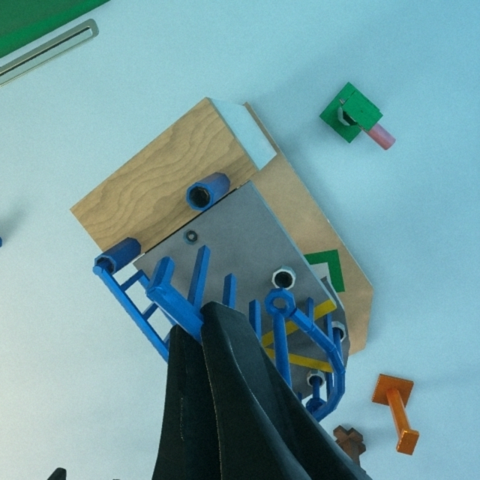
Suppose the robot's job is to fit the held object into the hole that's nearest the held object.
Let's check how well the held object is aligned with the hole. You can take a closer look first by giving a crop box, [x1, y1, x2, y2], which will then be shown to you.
[230, 270, 330, 370]
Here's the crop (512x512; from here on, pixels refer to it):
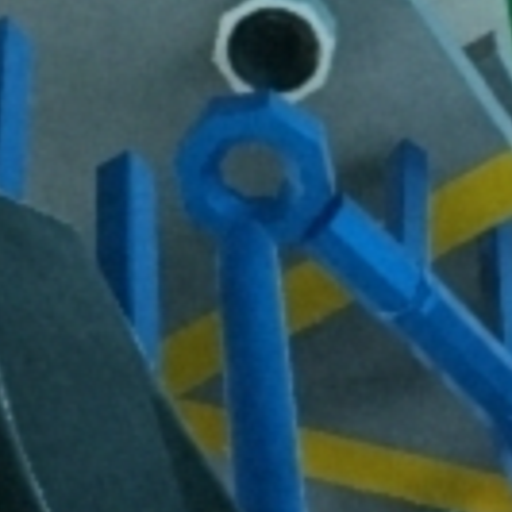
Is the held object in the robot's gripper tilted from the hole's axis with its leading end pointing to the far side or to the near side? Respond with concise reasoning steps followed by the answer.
Leading end at (243, 227)
30 mm back along its center line: (264, 460)
If it were straight, that would be at (215, 393)
The difference has a component of 62.9 px to the far side
At about 10.17 px/mm, that's 62.9 / 10.17 = 6.2 mm
Its rear end leans asin(6.2 / 30) = 12° that way, so its leading end points to the near side
Answer: near side
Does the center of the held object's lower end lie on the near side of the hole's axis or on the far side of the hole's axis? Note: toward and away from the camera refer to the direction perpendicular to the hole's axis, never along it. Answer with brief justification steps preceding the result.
Leading end at (243, 227), hole at (250, 180)
Gap along the axis ≈ 13.7 mm
Pushed straight in, it lands at (253, 166)
Its miss has a component of 14.6 px to the near side
Scale that way ≈ 8.58 px/mm
Offset = 14.6 / 8.58 = 1.7 mm
Answer: near side
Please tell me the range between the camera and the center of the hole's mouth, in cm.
21.3 cm
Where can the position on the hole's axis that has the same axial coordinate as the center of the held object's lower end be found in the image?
(240, 242)
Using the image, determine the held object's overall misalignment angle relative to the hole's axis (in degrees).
15
